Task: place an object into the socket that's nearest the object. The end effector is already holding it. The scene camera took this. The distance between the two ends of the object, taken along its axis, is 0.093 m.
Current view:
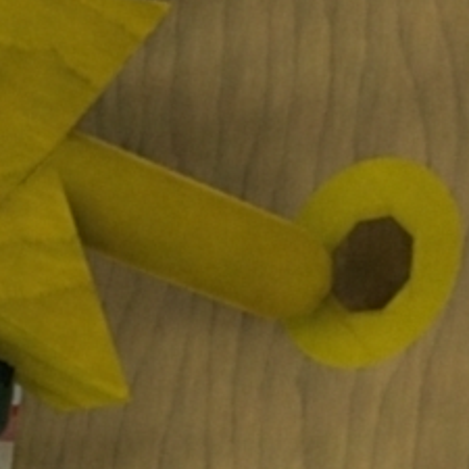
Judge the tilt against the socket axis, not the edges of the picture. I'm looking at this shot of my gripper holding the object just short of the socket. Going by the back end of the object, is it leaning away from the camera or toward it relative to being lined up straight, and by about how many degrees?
Away from the camera, 3.9°

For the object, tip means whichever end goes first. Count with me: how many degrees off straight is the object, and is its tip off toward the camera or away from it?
3.9 degrees, toward the camera.

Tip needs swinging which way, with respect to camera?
Away from the camera.

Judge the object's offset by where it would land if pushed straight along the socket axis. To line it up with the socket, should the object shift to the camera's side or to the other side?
the camera's side

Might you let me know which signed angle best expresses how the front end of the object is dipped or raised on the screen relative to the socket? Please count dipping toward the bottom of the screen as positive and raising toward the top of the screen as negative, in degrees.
-2.1°

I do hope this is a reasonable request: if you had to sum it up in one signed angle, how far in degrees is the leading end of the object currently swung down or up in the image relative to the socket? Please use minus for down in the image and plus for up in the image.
+2.1°

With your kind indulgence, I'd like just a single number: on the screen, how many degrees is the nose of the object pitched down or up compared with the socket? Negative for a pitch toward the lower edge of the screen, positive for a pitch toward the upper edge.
+2.1°

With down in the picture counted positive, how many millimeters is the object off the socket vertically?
4.7 mm

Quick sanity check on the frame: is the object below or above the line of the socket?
Below
